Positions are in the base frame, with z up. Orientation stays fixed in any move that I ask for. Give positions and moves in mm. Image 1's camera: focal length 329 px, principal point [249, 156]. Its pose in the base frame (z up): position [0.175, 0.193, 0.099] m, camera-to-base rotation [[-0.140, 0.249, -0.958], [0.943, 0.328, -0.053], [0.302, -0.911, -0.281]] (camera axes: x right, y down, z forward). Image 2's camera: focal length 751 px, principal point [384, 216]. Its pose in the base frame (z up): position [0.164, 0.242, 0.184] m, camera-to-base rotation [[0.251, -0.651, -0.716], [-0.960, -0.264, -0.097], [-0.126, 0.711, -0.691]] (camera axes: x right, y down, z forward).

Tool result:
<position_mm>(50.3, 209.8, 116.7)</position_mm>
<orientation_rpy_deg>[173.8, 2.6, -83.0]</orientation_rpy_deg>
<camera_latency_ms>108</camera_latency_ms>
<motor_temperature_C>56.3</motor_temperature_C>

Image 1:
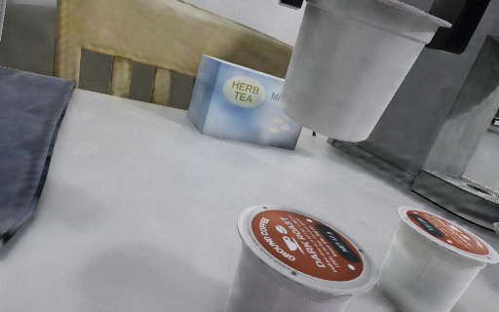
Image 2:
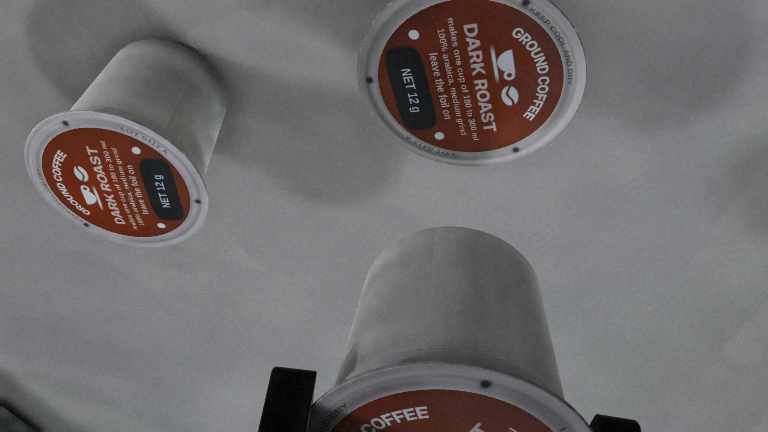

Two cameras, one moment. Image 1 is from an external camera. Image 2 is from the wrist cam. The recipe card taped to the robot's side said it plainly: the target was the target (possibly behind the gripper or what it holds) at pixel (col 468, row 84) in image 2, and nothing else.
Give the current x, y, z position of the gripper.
(50.3, 209.8, 116.7)
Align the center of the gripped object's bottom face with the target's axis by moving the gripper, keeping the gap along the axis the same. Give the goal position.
(76.2, 216.9, 116.7)
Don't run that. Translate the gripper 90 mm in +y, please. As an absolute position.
(50.3, 299.8, 116.7)
